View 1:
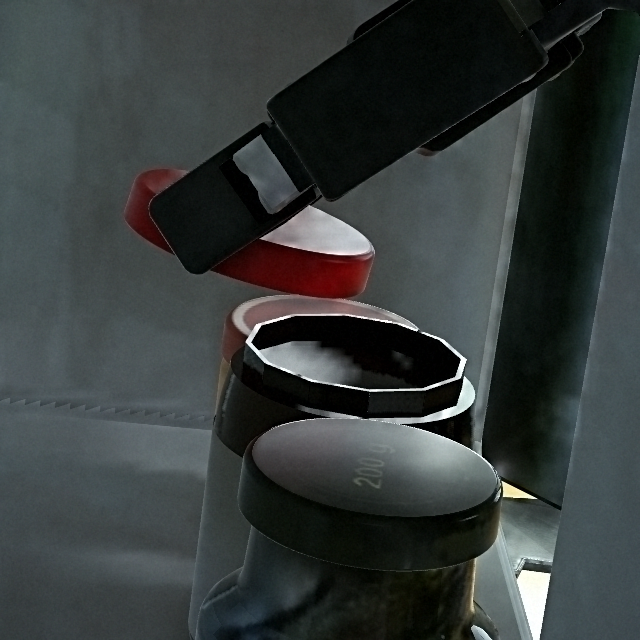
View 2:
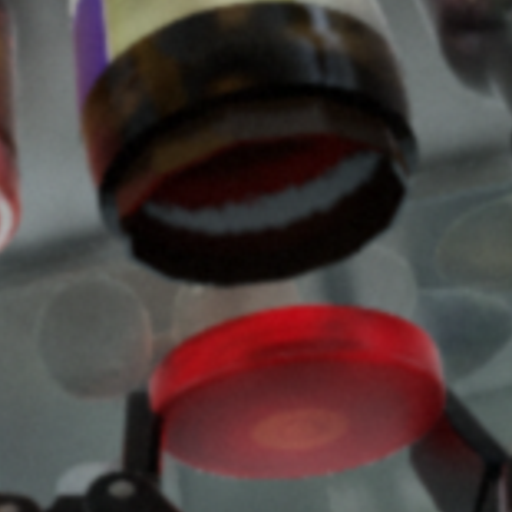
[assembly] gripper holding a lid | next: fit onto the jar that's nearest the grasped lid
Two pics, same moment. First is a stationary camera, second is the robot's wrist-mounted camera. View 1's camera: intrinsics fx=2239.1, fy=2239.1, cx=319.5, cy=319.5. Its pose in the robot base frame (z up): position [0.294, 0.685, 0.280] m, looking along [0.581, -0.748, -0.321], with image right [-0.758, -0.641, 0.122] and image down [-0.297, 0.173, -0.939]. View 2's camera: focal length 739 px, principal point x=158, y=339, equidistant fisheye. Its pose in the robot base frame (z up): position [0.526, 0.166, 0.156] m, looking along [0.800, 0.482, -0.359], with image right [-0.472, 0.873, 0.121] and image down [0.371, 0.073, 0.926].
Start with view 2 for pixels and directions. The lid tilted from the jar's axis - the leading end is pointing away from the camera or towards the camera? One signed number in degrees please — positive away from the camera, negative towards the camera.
+11

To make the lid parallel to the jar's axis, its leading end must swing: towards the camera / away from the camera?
Towards

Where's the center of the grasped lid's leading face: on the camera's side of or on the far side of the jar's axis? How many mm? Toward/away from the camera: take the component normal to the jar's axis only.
Far side, 31.7 mm

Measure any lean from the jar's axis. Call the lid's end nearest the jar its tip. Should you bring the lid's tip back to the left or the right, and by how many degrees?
The left, 4°

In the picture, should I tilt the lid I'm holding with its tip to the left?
Yes
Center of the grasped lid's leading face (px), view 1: x=244, y=251
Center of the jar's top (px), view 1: x=356, y=350
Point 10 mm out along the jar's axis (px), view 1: x=361, y=314
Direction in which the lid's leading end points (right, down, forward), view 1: [-0.30, 0.92, 0.24]
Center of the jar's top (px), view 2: x=267, y=223
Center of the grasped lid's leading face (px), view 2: x=295, y=384
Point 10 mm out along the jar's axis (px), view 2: x=277, y=269
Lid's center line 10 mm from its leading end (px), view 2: x=300, y=425
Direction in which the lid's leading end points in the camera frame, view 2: [-0.01, -0.86, 0.51]
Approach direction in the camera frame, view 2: [-0.12, -0.93, 0.36]
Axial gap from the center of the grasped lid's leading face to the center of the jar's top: 23.0 mm
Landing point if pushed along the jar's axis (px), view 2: x=276, y=288
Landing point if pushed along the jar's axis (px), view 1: x=234, y=336
